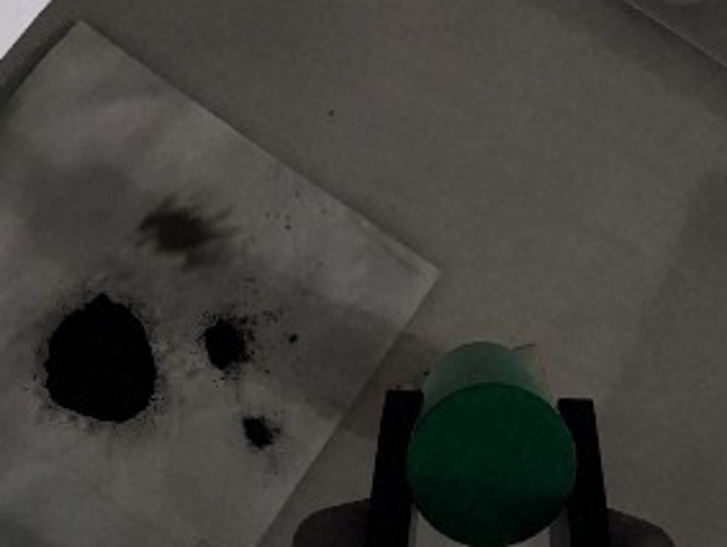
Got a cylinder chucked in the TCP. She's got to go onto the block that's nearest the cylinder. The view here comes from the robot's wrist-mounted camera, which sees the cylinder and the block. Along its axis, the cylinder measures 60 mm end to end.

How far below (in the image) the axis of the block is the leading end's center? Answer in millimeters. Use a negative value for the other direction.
-3.4
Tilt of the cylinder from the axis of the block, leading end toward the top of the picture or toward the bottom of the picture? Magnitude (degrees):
Up, 12.4 degrees
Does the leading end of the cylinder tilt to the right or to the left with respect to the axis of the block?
Right
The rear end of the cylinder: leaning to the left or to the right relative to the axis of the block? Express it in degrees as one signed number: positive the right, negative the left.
-10.0
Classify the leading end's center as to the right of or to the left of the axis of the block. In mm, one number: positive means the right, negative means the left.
-5.3
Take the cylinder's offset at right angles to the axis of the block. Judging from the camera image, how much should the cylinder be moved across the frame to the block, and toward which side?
5.3 mm toward the right
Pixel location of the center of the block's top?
(496, 413)
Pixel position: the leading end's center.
(480, 399)
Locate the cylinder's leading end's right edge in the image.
(540, 401)
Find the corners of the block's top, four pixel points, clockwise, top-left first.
(424, 371), (537, 341), (566, 453), (454, 486)
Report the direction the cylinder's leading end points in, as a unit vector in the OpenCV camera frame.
[-0.03, -0.01, 1.00]
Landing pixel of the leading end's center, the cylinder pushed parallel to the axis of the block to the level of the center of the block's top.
(476, 400)
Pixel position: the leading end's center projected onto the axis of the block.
(502, 413)
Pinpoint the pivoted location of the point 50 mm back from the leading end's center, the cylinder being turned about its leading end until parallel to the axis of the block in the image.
(540, 398)
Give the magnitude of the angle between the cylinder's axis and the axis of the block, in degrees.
16.0 degrees
